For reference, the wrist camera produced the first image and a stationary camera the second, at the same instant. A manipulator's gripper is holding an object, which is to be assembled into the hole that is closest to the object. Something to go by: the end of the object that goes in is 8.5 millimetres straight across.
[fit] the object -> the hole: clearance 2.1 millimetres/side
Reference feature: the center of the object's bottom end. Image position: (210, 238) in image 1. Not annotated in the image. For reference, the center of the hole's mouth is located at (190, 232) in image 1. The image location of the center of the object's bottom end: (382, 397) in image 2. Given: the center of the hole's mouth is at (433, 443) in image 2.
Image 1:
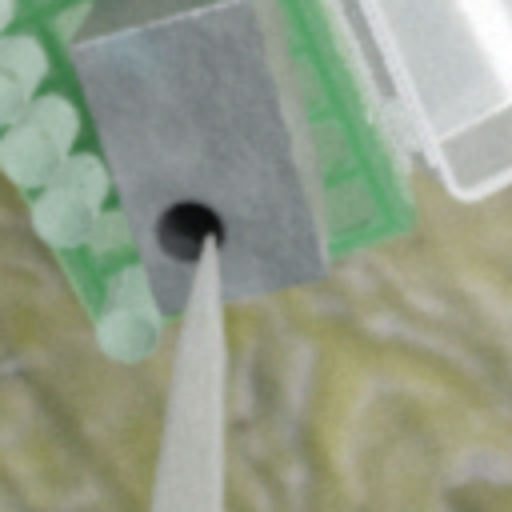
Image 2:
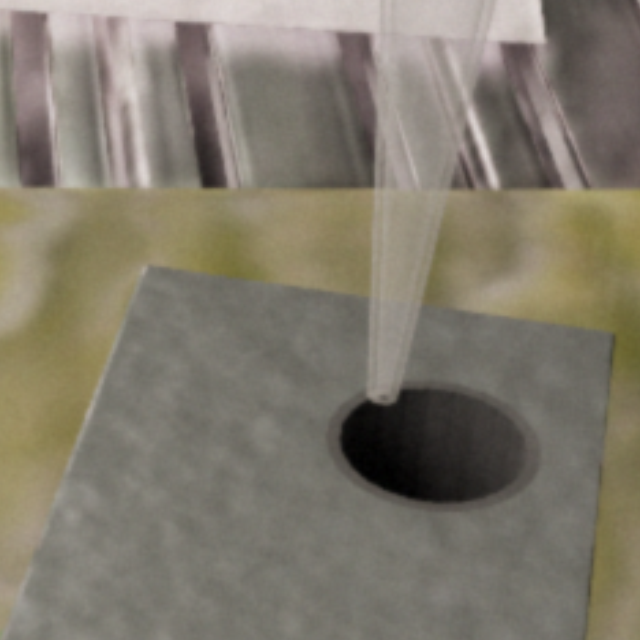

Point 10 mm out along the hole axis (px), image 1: (186, 254)
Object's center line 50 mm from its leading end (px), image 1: (196, 405)
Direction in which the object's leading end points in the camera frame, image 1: [0.12, -0.50, 0.86]
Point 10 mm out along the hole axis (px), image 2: (449, 322)
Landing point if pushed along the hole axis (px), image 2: (379, 424)
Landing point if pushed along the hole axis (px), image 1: (211, 233)

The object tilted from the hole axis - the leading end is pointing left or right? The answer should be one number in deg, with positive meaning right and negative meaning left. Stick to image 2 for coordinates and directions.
-1

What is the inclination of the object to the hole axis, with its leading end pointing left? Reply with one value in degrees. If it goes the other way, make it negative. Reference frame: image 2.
1

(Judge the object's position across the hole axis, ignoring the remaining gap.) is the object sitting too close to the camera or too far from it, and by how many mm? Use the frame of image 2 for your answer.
too far from the camera, 1.4 mm

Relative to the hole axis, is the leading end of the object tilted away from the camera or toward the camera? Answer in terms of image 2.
Toward

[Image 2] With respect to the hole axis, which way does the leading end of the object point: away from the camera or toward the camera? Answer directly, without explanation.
Toward

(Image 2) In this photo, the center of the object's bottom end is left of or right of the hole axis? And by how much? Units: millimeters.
Left, 3.8 mm
